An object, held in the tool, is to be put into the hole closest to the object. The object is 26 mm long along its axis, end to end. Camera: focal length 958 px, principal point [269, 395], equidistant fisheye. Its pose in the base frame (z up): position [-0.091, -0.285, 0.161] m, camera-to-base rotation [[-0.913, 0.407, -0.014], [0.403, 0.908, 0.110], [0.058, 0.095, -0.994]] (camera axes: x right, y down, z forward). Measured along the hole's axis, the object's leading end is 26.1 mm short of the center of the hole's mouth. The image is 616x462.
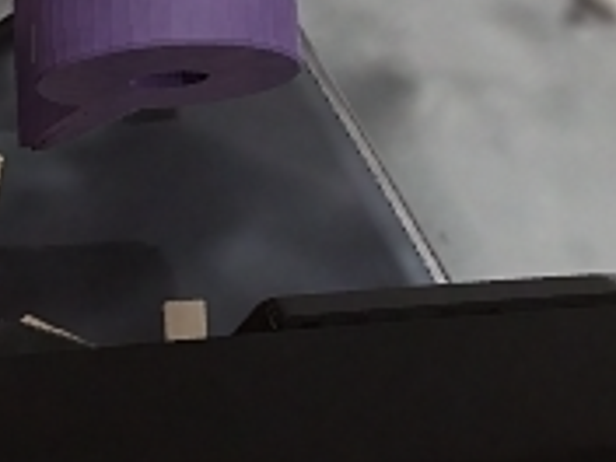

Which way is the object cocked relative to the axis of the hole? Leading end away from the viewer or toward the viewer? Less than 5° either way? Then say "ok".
ok

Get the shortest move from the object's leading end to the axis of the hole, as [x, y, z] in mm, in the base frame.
[-0.3, 0.1, 1.5]

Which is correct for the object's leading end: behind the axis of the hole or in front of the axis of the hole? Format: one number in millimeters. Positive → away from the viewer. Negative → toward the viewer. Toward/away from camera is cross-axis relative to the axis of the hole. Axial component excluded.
1.6
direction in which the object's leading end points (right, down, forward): [-0.08, -0.99, -0.10]
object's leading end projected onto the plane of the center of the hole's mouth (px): [166, 83]
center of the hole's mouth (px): [169, 80]
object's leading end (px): [183, 301]
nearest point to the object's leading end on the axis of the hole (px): [185, 300]

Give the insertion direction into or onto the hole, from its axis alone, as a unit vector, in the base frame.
[-0.33, -0.94, 0.00]
